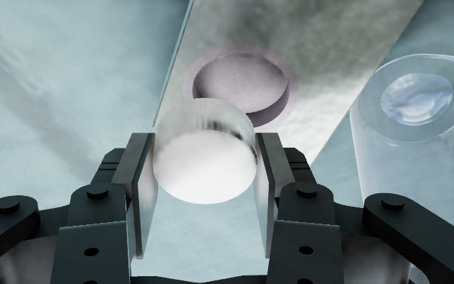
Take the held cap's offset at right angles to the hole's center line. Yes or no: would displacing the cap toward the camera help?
No
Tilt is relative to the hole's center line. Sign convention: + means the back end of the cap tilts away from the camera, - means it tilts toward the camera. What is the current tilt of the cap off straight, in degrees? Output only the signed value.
-4
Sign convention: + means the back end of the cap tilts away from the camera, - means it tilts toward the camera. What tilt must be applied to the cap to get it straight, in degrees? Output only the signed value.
+4
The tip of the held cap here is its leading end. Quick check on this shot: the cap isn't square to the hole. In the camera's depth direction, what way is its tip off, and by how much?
Away from the camera, 4°
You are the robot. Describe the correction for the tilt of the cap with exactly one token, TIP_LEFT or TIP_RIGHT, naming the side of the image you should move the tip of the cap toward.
TIP_RIGHT
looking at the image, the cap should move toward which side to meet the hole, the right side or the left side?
the right side
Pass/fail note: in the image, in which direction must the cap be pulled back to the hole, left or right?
Right
